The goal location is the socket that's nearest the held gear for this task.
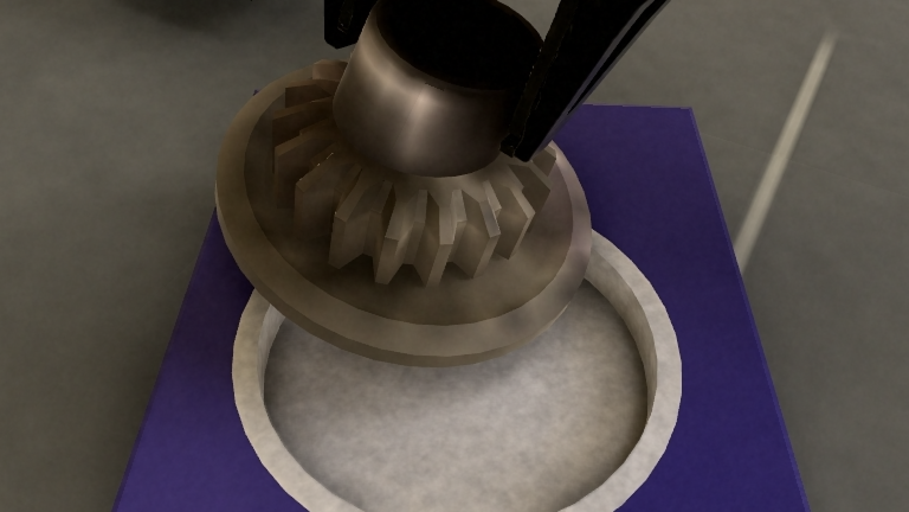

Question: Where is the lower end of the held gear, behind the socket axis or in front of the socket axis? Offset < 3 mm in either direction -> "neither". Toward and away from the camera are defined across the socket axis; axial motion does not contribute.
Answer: behind
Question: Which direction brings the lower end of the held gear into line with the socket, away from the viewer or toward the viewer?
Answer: toward
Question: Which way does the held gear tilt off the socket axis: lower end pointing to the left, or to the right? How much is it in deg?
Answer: left, 13°
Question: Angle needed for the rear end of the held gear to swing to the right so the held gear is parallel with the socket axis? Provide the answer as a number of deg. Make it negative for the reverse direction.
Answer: -13
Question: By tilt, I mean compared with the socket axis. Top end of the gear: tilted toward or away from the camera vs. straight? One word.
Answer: toward
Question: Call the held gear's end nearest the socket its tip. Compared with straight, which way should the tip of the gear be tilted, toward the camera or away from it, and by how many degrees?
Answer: Toward the camera, 5°
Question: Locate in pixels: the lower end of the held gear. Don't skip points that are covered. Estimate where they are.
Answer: [406, 205]
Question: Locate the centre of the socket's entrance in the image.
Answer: [458, 338]
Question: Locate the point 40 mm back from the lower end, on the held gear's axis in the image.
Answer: [455, 54]
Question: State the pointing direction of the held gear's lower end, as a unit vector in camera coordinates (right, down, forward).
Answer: [-0.26, 0.62, 0.74]
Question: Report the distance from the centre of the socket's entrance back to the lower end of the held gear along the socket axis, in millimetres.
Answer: 13 mm
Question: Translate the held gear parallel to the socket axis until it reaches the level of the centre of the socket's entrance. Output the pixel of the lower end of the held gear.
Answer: [407, 250]
